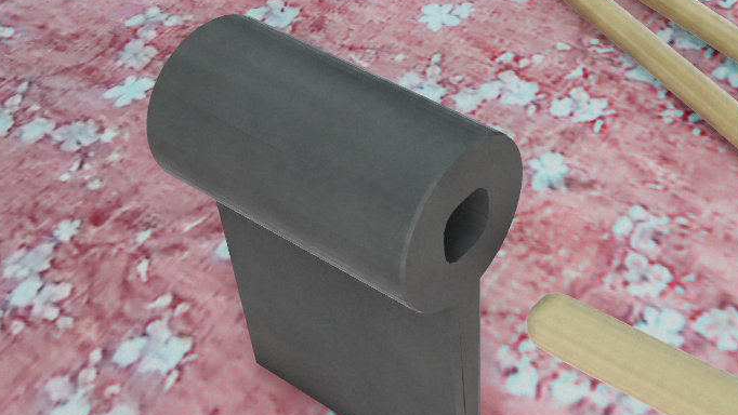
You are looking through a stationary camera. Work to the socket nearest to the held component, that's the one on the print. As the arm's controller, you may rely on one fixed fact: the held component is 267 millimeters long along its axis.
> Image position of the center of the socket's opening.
(466, 225)
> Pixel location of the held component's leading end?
(535, 313)
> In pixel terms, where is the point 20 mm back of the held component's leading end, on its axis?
(666, 379)
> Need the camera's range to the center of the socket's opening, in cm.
16.4 cm
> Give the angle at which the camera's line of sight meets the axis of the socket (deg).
64°
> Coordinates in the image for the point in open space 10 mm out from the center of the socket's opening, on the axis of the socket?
(526, 255)
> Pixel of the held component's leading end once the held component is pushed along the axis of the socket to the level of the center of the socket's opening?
(434, 259)
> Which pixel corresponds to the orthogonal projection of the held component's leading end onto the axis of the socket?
(567, 276)
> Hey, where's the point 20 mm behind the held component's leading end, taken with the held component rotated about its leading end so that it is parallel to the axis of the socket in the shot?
(672, 385)
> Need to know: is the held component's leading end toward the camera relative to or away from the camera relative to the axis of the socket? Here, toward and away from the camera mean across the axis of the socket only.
Toward
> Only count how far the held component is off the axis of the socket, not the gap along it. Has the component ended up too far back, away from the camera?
No
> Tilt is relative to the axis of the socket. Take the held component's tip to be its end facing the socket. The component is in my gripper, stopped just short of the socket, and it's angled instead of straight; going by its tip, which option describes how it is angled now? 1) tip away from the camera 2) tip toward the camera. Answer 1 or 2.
1
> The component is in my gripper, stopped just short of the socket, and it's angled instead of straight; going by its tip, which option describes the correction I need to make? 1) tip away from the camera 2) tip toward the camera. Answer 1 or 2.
2
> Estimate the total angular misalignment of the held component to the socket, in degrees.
8°
